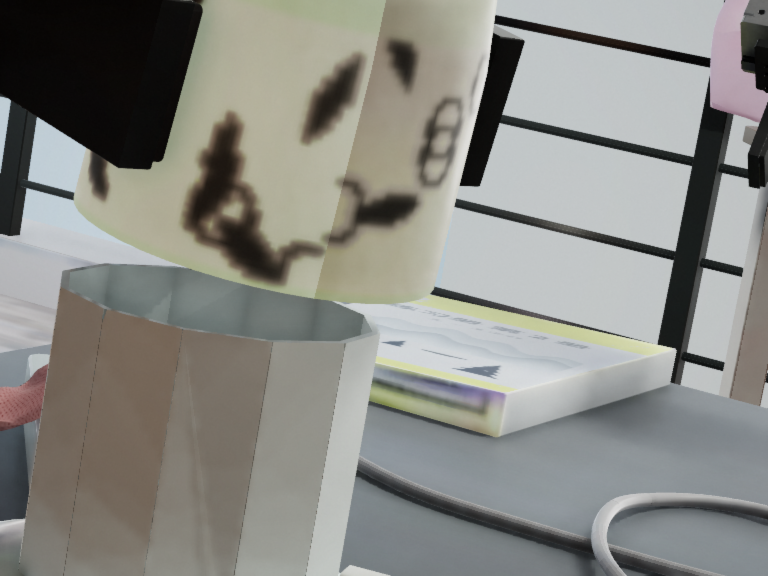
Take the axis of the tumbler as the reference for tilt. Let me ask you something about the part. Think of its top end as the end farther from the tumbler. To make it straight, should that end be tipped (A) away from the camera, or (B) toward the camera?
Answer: A

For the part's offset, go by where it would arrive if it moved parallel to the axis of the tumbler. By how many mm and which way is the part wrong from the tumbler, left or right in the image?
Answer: 4.4 mm right

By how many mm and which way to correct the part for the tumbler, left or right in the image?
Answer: 4.4 mm left

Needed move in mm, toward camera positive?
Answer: -3.0 mm

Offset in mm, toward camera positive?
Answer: 3.0 mm

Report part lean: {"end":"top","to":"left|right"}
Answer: {"end":"top","to":"right"}

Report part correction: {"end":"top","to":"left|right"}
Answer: {"end":"top","to":"left"}
